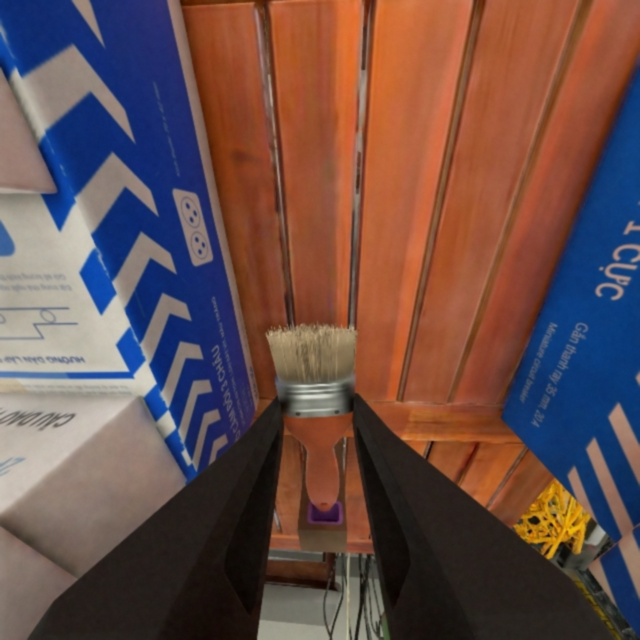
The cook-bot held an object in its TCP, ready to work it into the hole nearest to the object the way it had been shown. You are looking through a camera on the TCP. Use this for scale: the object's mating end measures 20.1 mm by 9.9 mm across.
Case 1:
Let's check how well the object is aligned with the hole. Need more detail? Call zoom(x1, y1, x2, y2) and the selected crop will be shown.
zoom(260, 430, 380, 550)
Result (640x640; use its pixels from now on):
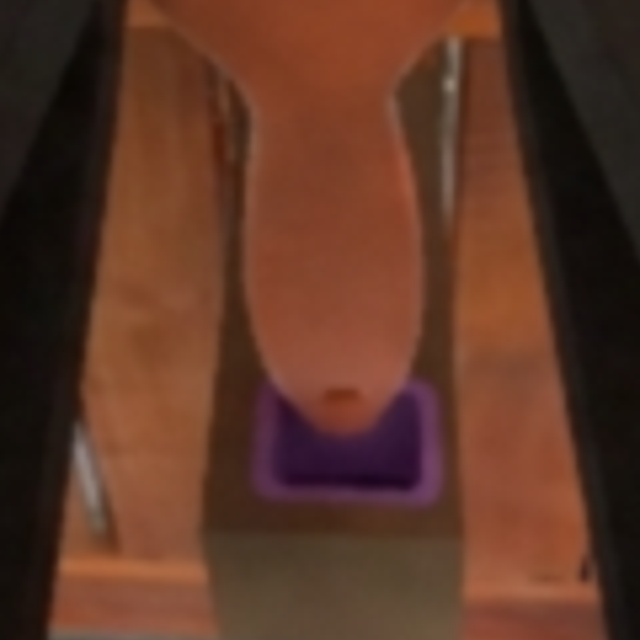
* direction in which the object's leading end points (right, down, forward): [0.04, 0.87, 0.49]
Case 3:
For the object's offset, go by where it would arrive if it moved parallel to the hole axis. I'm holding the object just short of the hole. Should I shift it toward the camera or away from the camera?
I should shift it toward the camera.
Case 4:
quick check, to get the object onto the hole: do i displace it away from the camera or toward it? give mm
toward the camera, 3.1 mm
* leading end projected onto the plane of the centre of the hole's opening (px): (344, 410)
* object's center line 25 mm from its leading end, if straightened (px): (338, 310)
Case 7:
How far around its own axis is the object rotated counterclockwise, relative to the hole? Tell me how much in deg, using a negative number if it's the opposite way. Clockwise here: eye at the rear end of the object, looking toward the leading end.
4
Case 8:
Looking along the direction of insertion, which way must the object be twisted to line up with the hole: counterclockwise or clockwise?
clockwise
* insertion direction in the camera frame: [0.04, 0.90, 0.43]
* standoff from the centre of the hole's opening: 1.6 mm
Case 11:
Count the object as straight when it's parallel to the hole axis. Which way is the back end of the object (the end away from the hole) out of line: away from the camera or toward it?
Toward it
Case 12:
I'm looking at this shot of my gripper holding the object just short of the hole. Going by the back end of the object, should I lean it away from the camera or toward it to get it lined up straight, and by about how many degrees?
Away from the camera, 4°
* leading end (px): (343, 404)
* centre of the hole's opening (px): (346, 437)
